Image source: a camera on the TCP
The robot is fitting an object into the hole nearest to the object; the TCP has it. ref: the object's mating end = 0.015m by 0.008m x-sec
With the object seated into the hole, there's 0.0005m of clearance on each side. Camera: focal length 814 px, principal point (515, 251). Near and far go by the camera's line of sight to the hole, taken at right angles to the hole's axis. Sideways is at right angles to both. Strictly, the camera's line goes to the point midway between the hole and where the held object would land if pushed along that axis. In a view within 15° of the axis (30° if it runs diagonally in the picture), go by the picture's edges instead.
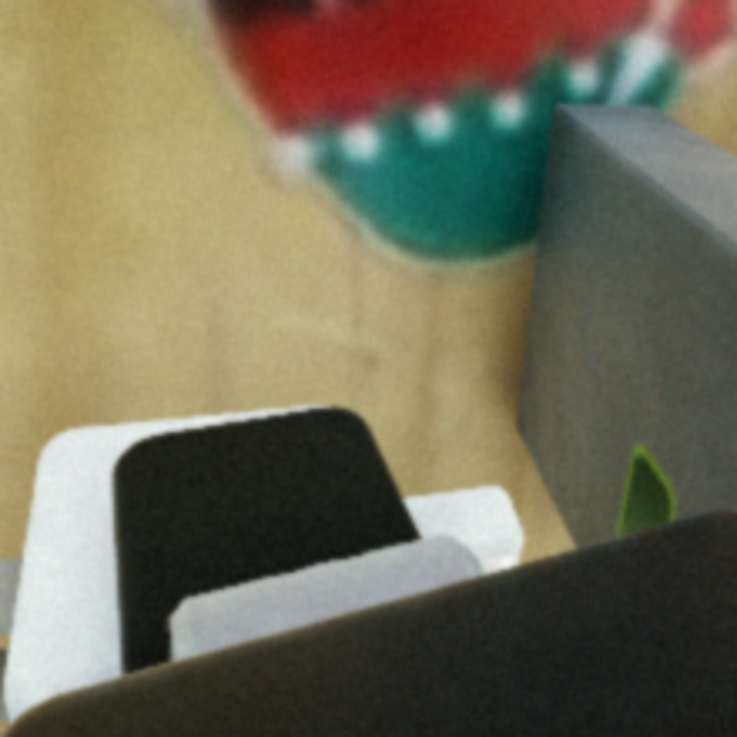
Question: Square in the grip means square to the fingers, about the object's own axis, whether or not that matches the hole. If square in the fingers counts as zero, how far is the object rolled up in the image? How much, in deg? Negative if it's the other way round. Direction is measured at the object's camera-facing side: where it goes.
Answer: -10
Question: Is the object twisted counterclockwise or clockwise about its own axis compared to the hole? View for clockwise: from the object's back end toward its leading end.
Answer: clockwise
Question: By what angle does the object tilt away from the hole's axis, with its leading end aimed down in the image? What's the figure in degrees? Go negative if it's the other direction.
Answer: -1
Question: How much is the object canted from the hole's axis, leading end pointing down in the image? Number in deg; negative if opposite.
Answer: -1
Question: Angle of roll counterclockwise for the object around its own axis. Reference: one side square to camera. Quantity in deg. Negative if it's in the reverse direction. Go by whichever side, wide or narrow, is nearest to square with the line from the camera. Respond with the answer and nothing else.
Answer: 33
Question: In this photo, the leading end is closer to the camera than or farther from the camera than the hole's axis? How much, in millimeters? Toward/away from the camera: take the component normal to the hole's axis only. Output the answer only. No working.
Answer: 2 mm closer
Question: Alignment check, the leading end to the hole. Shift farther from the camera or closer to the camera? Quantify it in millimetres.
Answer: 2 mm farther
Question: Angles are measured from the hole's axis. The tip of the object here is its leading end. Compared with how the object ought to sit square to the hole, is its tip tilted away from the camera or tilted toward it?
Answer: Away from the camera
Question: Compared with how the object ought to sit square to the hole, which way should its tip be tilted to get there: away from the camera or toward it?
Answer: Toward it
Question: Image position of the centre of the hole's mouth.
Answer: (642, 526)
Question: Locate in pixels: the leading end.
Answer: (505, 552)
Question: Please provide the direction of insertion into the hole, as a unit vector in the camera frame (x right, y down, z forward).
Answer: [0.95, -0.04, 0.32]
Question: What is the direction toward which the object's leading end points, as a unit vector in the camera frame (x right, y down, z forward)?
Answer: [0.93, -0.03, 0.37]
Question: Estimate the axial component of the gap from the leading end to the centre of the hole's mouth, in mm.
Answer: 17
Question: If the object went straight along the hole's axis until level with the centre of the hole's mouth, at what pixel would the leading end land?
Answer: (651, 528)
